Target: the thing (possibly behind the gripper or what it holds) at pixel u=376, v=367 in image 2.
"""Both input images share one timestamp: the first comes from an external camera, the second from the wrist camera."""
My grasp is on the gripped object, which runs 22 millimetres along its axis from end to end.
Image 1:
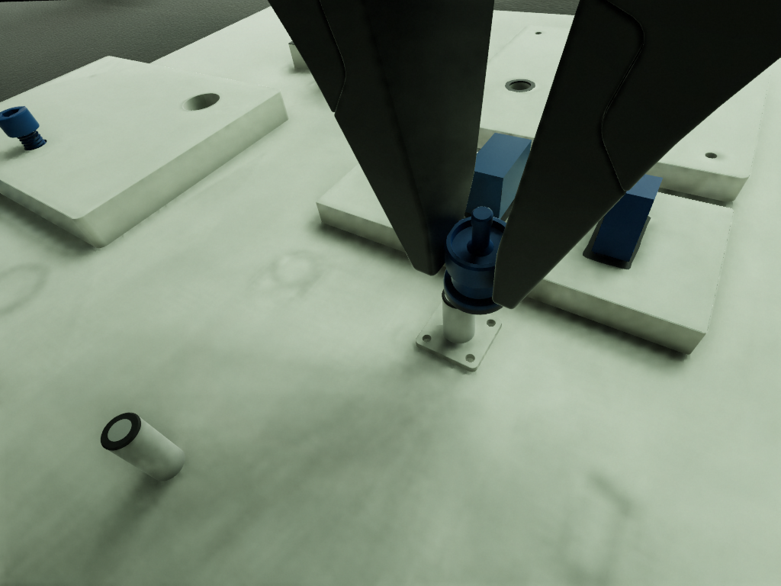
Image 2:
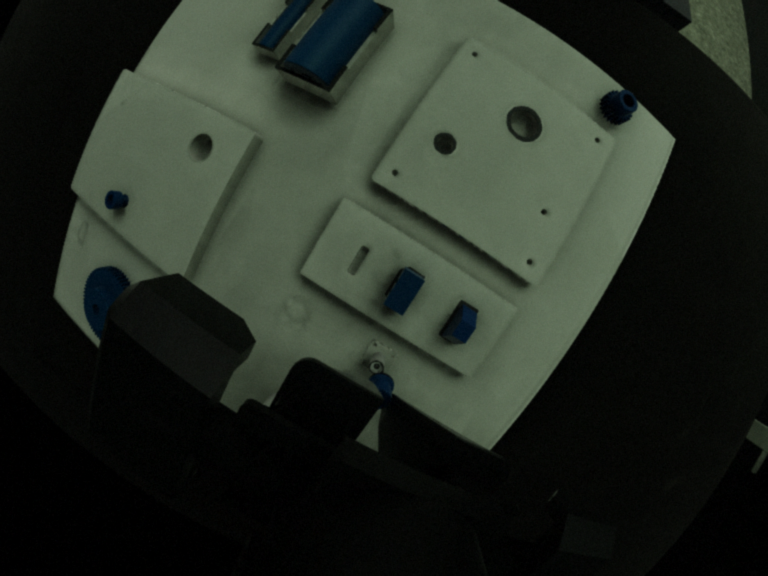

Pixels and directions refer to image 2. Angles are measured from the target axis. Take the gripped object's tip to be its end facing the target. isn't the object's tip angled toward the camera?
yes
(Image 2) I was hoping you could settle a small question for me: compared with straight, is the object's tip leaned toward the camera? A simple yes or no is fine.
Yes
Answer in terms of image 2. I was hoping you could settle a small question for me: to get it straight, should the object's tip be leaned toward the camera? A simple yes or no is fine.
No
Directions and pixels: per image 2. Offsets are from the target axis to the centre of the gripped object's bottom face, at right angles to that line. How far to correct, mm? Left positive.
4.2 mm
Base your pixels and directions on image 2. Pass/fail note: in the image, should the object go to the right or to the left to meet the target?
To the left
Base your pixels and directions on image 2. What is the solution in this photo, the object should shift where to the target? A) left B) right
A
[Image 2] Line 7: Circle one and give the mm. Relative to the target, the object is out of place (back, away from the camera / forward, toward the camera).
Back, away from the camera, 5.0 mm
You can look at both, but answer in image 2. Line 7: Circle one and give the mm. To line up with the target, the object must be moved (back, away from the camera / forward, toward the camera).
Forward, toward the camera, 5.0 mm
